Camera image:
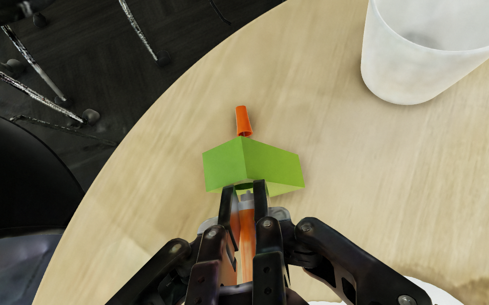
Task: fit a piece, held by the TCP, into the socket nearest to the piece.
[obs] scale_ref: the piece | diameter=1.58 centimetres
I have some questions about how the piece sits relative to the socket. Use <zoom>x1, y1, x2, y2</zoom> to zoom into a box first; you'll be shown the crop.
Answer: <zoom>180, 150, 310, 280</zoom>
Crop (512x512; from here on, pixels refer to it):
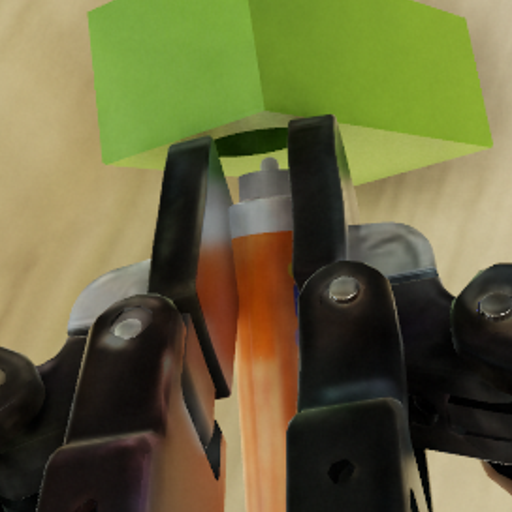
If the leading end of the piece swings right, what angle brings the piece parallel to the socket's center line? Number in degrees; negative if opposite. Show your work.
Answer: Leading end at (268, 156)
30 mm back along its center line: (284, 343)
If it were straight, that would be at (296, 341)
The difference has a component of 12.5 px left
At about 6.33 px/mm, that's 12.5 / 6.33 = 2.0 mm
Its tail end leans asin(2.0 / 30) = 4° that way, so its leading end points right
So: -4
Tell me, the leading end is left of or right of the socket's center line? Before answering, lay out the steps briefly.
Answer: Leading end at (268, 156), socket at (255, 142)
Gap along the axis ≈ 3.8 mm
Pushed straight in, it lands at (265, 134)
Its miss has a component of 10.8 px right
Scale that way ≈ 5.89 px/mm
Offset = 10.8 / 5.89 = 1.8 mm
So: Right
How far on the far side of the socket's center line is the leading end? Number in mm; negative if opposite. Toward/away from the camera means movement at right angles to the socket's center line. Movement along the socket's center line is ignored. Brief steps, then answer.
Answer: Leading end at (268, 156), socket at (255, 142)
Gap along the axis ≈ 3.8 mm
Pushed straight in, it lands at (265, 134)
Its miss has a component of 6.5 px towards the camera
Scale that way ≈ 1.29 px/mm
Offset = 6.5 / 1.29 = 5.0 mm
So: -5.0
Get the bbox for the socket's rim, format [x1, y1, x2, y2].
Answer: [198, 127, 312, 157]
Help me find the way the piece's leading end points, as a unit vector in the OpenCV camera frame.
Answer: [-0.08, -0.94, 0.32]
